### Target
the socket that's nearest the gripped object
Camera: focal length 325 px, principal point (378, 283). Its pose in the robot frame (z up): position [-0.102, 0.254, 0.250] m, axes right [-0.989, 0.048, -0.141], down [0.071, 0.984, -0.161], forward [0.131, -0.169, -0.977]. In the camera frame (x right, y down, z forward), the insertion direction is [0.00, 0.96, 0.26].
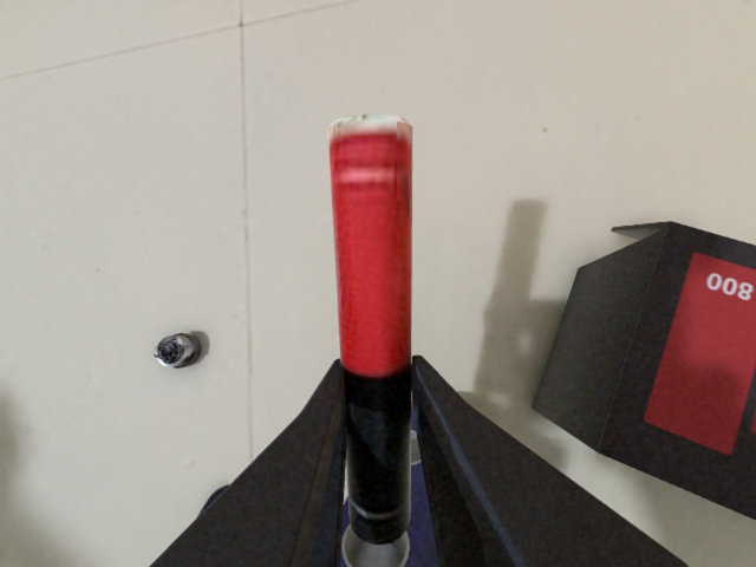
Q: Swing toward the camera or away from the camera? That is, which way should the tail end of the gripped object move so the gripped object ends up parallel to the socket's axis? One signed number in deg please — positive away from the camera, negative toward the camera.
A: -1
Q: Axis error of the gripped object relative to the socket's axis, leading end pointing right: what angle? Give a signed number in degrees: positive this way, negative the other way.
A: 1
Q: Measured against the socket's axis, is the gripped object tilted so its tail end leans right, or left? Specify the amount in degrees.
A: 1° left
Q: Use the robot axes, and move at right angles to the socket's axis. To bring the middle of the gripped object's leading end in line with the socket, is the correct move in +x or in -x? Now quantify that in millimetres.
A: 1.8 mm +x
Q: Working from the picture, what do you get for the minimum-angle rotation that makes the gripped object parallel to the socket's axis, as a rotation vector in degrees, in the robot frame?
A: [0, 0, -1]
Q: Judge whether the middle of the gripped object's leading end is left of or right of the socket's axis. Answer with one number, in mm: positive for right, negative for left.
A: 1.6
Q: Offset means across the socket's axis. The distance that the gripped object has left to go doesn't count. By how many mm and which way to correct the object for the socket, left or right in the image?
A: 1.6 mm left
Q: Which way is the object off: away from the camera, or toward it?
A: toward
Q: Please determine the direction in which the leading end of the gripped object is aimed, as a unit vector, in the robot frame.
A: [0.08, 0.91, -0.41]
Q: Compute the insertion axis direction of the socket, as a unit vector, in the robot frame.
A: [0.10, 0.90, -0.41]
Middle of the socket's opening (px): (375, 542)
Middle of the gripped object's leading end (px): (379, 517)
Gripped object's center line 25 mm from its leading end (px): (378, 461)
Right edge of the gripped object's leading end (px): (409, 516)
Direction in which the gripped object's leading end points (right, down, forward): [0.02, 0.97, 0.26]
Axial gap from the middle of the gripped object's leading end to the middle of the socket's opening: 15.1 mm
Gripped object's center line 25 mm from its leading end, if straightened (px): (379, 461)
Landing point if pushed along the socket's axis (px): (379, 547)
